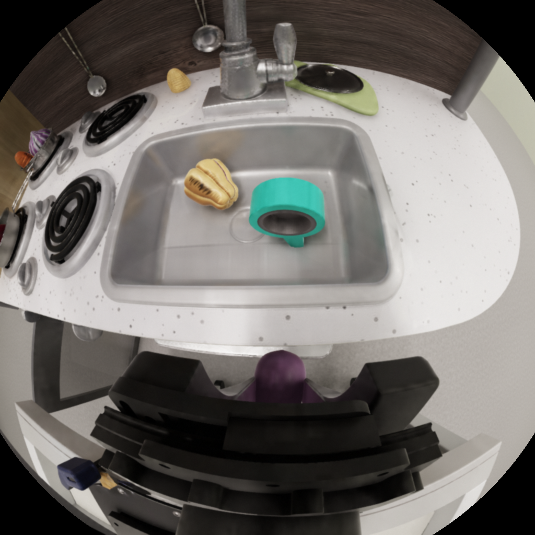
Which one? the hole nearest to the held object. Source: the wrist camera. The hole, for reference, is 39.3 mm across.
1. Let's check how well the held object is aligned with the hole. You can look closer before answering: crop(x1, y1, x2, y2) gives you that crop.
crop(150, 160, 430, 440)
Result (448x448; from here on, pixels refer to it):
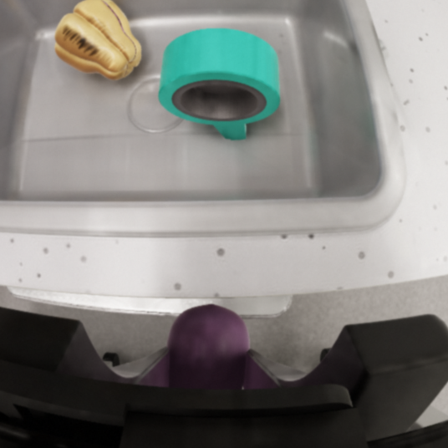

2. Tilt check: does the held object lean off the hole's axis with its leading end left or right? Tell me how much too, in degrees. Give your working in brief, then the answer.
Leading end at (212,303)
30 mm back along its center line: (206,366)
If it were straight, that would be at (207,365)
The difference has a component of 0.7 px left
At about 2.19 px/mm, that's 0.7 / 2.19 = 0.3 mm
Its rear end leans asin(0.3 / 30) = 1° that way, so its leading end points right
Answer: right, 1°

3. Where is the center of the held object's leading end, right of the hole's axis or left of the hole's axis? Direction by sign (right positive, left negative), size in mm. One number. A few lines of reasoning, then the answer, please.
Leading end at (212,303), hole at (219,102)
Gap along the axis ≈ 96.4 mm
Pushed straight in, it lands at (222,104)
Its miss has a component of 3.7 px right
Scale that way ≈ 1.99 px/mm
Offset = 3.7 / 1.99 = 1.9 mm
Answer: +1.9

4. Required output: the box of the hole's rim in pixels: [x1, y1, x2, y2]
[179, 84, 258, 118]

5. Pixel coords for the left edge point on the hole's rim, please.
(179,101)
